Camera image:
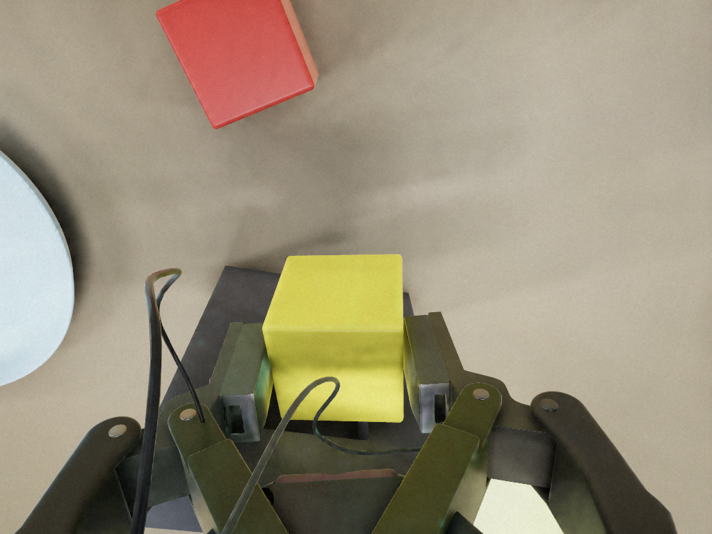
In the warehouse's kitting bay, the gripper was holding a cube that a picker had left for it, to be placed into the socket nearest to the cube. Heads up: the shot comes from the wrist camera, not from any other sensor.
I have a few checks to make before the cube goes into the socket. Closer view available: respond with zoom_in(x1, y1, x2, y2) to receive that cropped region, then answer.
zoom_in(140, 160, 510, 530)
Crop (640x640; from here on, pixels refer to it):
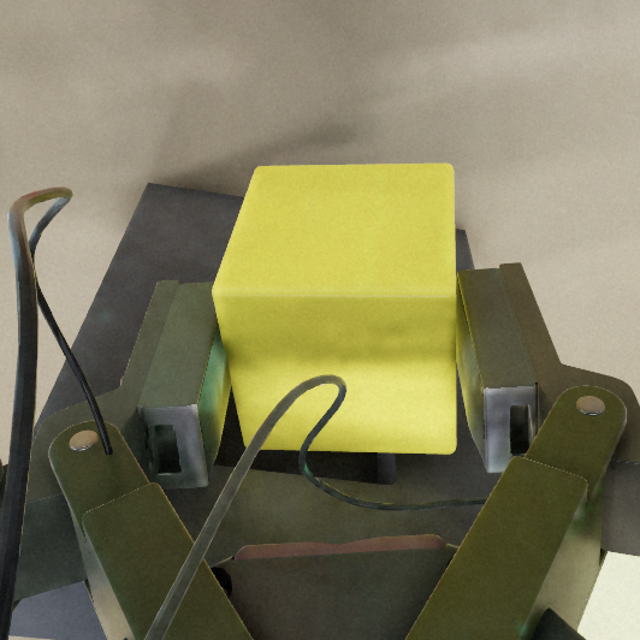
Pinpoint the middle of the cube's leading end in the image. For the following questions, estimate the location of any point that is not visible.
(358, 377)
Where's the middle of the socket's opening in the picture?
(289, 394)
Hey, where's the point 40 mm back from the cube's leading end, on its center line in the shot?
(345, 252)
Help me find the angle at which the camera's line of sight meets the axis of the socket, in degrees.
49 deg
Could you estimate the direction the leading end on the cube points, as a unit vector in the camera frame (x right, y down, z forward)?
[0.06, 0.83, 0.55]
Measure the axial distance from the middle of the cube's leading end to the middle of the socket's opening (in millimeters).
8.0 mm
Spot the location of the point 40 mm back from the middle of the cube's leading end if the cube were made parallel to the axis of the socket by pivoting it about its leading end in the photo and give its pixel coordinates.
(388, 244)
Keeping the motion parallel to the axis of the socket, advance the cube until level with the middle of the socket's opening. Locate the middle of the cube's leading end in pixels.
(352, 401)
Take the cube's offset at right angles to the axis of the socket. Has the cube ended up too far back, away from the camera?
Yes
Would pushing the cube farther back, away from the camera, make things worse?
Yes
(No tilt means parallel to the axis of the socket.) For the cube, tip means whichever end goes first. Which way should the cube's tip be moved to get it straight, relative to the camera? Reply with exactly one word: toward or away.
toward
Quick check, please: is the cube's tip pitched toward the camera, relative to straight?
No
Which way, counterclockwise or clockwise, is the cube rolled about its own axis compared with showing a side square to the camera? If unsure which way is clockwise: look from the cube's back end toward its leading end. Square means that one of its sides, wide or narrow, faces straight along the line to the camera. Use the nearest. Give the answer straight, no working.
clockwise
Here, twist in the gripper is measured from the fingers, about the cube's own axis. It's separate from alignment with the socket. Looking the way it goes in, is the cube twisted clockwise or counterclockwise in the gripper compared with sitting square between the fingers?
It's twisted clockwise in the gripper.
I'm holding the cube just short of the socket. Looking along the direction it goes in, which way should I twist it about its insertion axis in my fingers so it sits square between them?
Counterclockwise
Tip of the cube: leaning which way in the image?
Right
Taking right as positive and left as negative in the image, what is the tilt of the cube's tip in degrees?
13°
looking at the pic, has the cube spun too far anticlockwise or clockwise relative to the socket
clockwise
